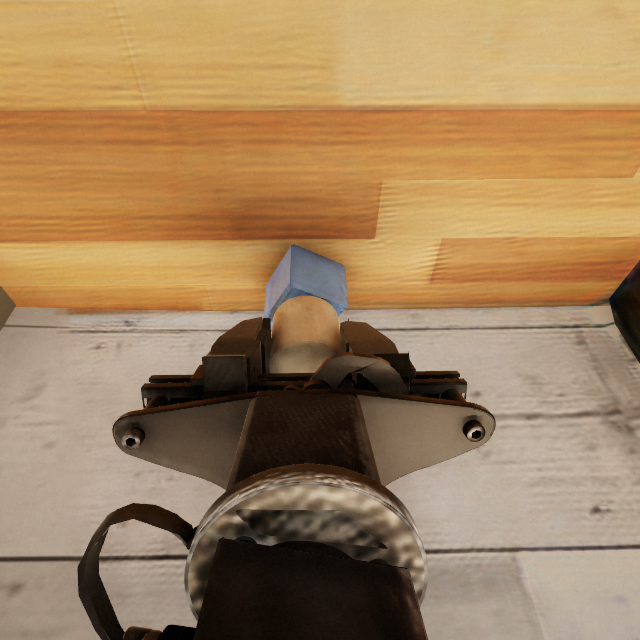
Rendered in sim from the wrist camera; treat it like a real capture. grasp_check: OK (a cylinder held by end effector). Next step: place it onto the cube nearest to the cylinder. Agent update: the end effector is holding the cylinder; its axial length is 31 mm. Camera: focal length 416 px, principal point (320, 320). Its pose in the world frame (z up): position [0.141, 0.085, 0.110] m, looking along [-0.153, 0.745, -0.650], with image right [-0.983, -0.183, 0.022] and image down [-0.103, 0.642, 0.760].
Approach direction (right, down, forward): [-0.02, -0.76, 0.65]
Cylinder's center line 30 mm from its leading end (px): (306, 369)
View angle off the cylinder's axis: 38°
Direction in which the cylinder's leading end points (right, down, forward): [-0.03, -0.61, 0.79]
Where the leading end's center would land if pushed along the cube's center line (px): (305, 309)
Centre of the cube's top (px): (305, 316)
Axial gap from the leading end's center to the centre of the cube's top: 7 mm
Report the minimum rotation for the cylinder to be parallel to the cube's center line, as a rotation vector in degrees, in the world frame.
[-11, -1, 0]
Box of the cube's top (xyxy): [263, 285, 348, 342]
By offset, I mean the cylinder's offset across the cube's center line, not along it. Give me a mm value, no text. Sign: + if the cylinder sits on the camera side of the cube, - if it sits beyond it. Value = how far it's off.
5
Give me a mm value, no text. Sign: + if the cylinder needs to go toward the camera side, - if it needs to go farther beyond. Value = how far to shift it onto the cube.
-5
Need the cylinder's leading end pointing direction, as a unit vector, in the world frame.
[-0.02, 0.20, -0.98]
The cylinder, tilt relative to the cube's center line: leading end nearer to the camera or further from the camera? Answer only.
Further
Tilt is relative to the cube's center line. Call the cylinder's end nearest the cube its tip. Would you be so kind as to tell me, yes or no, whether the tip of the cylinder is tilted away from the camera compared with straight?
Yes
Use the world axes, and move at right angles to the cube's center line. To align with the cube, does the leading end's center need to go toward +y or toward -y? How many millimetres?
+y, 5 mm
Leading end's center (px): (305, 321)
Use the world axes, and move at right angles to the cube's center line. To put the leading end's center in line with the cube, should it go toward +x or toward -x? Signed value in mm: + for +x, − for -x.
-1
